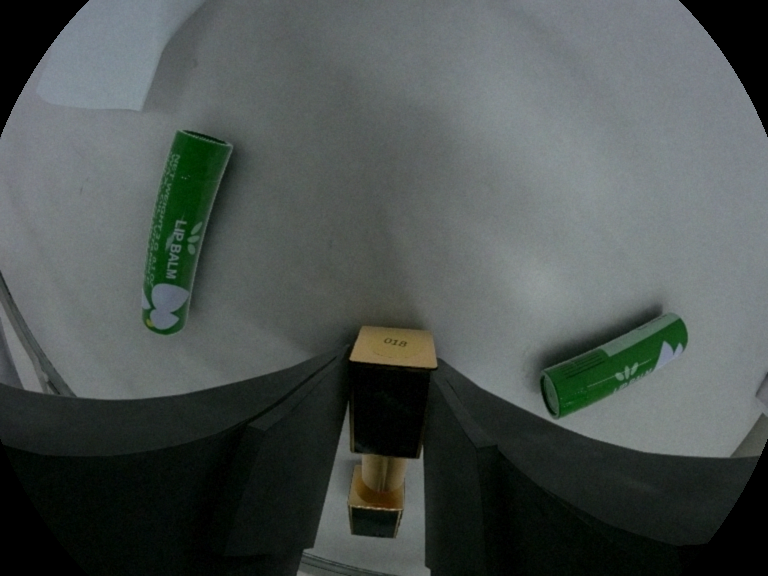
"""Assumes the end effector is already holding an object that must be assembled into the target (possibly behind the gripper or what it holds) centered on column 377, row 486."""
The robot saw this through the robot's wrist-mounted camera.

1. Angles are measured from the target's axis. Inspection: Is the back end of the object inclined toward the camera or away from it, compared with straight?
The back end is inclined 2° away from the camera.
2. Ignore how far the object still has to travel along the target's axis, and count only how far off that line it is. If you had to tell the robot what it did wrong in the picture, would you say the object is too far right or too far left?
I'd say it's too far right.
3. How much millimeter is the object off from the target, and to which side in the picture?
1.9 mm to the right
